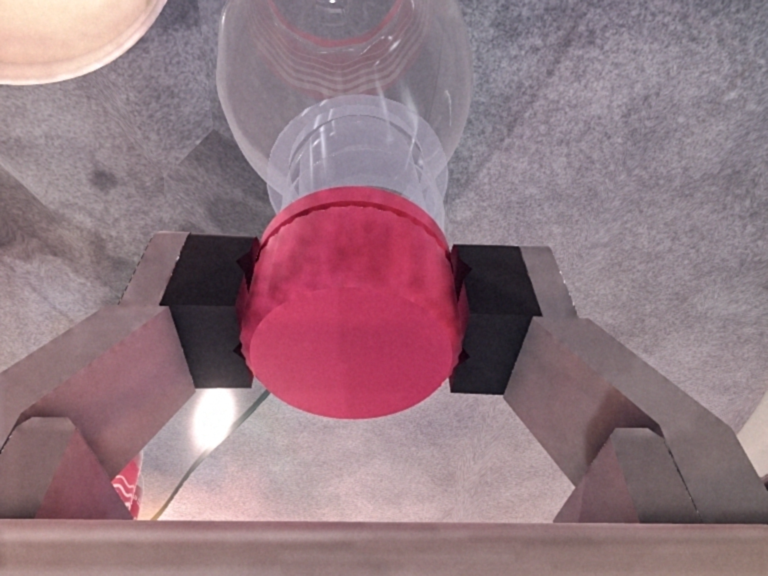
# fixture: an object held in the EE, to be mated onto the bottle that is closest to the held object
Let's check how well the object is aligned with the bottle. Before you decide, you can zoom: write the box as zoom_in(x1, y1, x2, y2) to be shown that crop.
zoom_in(200, 110, 500, 410)
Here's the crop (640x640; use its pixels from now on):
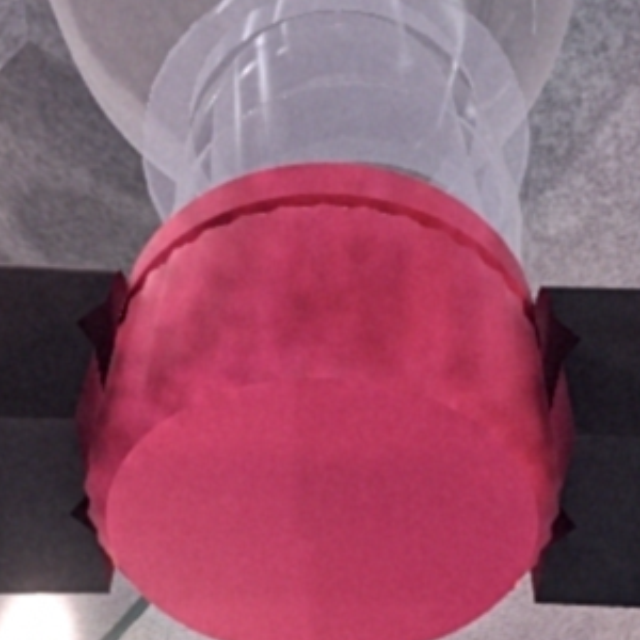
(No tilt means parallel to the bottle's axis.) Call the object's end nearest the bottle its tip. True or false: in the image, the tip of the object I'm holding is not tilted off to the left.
True
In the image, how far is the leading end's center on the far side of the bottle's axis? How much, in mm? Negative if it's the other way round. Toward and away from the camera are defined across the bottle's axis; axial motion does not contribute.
+3.9
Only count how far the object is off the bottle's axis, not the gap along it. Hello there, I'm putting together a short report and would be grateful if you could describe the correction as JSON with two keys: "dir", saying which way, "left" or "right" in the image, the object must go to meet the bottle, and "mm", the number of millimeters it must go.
{"dir": "right", "mm": 2.0}
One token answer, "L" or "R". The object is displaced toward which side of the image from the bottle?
L
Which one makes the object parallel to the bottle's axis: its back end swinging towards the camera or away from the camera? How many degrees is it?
away, 2°
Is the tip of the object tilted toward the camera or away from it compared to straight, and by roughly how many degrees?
Away from the camera, 2°
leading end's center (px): (330, 340)
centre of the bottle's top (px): (352, 286)
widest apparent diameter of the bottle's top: 344 px
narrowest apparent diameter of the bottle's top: 269 px
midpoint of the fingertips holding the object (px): (332, 331)
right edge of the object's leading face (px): (535, 331)
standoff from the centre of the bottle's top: 1.4 mm
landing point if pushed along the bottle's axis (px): (329, 328)
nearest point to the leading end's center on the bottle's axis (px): (353, 298)
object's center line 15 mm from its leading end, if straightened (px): (343, 489)
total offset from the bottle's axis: 4.4 mm
